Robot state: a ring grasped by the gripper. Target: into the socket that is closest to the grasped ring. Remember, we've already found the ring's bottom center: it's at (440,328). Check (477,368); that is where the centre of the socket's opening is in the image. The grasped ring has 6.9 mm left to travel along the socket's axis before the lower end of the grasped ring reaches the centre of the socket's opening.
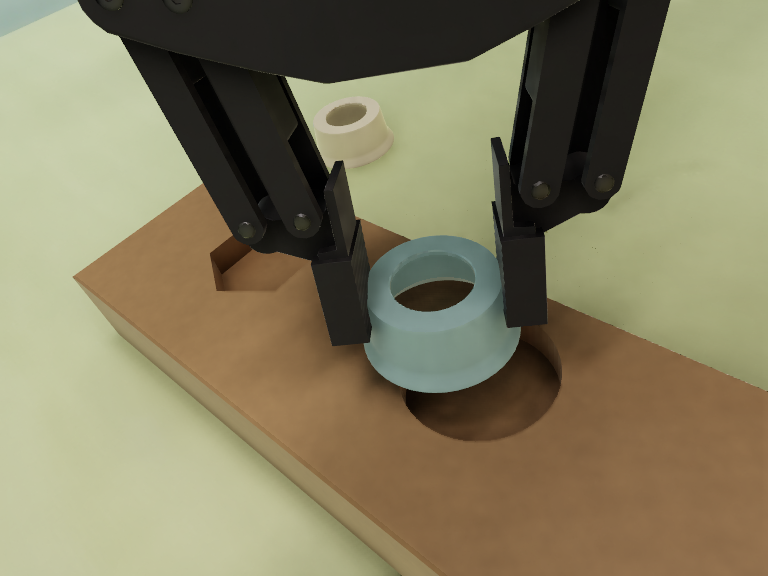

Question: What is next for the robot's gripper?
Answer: Move the ring 0.0066 m to the right and 0.0076 m toward the viewer. Then push it straight in.
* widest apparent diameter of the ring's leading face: 158 px
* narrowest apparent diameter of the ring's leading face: 118 px
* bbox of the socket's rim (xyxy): [398, 307, 562, 441]
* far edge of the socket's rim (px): (465,309)
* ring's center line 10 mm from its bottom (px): (435,298)
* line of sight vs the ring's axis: 42°
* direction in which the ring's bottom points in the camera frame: [0.18, 0.71, 0.69]
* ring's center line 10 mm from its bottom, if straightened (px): (434,299)
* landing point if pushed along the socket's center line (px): (444,347)
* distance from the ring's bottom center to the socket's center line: 0.0101 m
